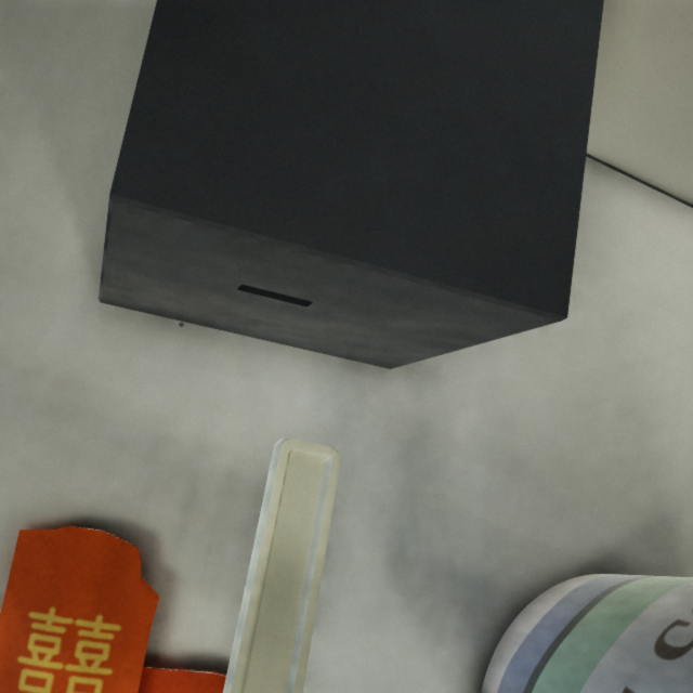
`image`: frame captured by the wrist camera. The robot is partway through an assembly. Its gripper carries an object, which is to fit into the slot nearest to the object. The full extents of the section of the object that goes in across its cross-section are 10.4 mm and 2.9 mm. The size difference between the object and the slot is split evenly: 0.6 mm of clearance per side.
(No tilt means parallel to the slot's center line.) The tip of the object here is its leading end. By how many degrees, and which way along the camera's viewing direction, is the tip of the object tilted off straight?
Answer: 3.5° away from the camera

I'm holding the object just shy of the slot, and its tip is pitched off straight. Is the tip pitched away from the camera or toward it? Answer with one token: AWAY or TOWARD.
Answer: AWAY

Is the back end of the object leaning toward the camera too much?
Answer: Yes

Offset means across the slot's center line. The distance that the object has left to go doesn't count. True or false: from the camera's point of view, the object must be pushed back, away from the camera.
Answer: True

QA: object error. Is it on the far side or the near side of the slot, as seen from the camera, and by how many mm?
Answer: Near side, 6 mm

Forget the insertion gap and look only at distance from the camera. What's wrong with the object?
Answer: Too close to the camera.

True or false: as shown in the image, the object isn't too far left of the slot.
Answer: True

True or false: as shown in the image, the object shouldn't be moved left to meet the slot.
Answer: False
